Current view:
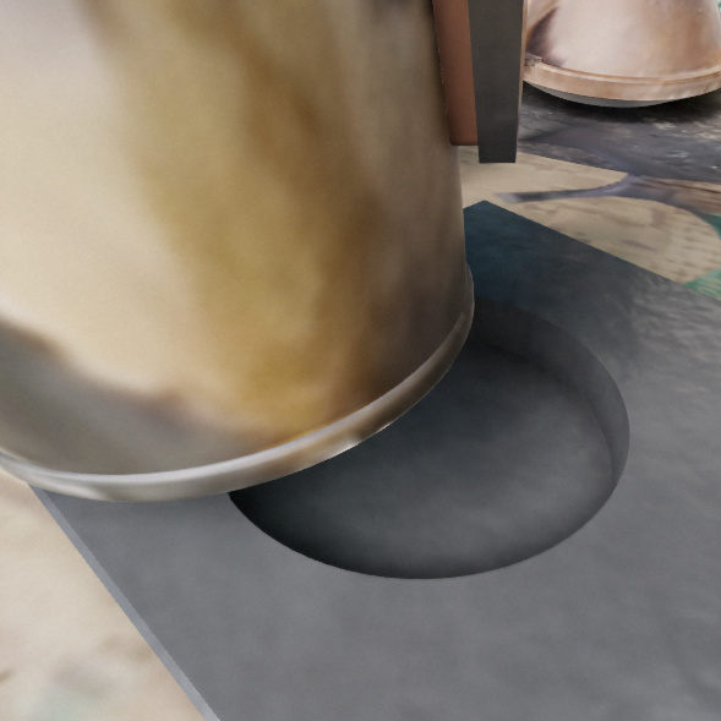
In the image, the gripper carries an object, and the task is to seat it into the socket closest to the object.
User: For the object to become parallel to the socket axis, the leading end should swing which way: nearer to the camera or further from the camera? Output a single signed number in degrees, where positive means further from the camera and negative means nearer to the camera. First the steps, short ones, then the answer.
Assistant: If it were straight, the object would be seen about 58° from end-on
It's seen about 61° from end-on
Its back end leans 61 - 58 = 3° further from the camera, so its leading end points nearer to the camera
Final answer: 3
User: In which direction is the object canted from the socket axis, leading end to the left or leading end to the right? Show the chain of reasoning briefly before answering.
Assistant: Leading end at (244, 328)
30 mm back along its center line: (137, 80)
If it were straight, that would be at (170, 80)
The difference has a component of 34.8 px to the left
At about 10.46 px/mm, that's 34.8 / 10.46 = 3.3 mm
Its back end leans asin(3.3 / 30) = 6° that way, so its leading end points to the right
Final answer: Right
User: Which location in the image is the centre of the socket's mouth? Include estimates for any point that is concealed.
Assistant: (425, 398)
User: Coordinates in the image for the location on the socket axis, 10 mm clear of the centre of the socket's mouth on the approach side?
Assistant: (425, 351)
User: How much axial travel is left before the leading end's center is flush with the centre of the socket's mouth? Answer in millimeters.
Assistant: 16.2 mm
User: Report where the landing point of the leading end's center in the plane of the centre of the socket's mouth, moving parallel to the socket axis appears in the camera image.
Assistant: (269, 409)
